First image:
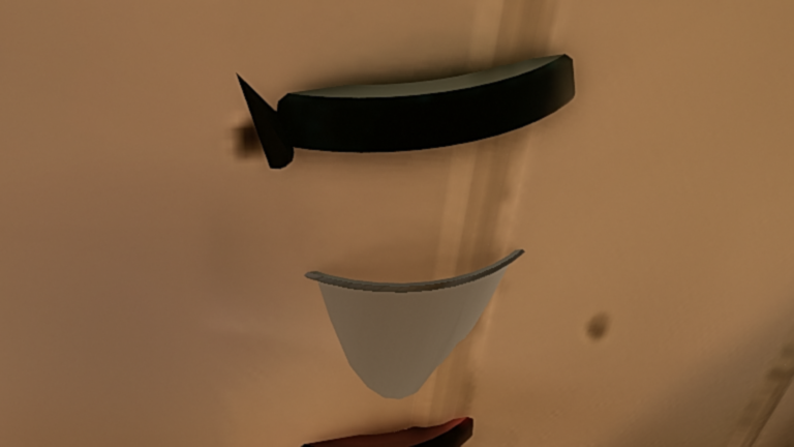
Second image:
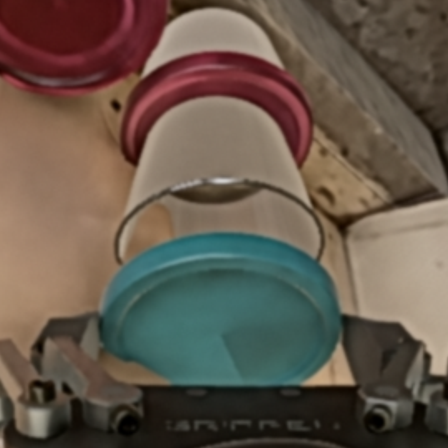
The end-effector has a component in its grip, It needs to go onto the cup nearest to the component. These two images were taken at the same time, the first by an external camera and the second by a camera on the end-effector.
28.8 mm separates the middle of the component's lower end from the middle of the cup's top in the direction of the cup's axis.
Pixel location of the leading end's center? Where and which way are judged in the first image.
(387, 58)
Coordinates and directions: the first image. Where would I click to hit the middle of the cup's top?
(382, 174)
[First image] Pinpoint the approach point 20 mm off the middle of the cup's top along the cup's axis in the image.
(389, 96)
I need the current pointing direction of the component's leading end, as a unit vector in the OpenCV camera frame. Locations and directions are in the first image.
[0.04, 0.83, 0.55]
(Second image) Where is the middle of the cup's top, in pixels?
(220, 253)
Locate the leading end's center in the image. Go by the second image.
(220, 320)
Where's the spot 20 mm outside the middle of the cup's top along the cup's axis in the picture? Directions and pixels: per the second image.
(222, 300)
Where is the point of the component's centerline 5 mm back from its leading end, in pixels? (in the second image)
(221, 332)
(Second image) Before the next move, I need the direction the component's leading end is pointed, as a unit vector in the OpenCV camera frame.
[0.00, -0.67, 0.75]
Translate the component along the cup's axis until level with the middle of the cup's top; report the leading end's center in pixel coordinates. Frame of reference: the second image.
(217, 252)
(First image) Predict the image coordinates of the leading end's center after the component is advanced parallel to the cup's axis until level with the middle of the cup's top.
(377, 175)
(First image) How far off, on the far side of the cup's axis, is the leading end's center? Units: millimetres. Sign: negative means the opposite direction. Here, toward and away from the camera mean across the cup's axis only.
-0.5
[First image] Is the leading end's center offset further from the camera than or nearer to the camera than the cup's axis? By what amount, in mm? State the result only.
Nearer, 0.5 mm
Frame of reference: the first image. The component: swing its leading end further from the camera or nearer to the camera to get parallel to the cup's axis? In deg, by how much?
Further, 3 deg
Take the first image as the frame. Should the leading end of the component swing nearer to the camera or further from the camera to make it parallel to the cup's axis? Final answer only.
Further
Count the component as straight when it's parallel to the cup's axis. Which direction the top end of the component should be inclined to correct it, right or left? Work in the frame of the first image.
It should be inclined to the right.
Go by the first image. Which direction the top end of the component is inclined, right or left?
It is inclined to the left.
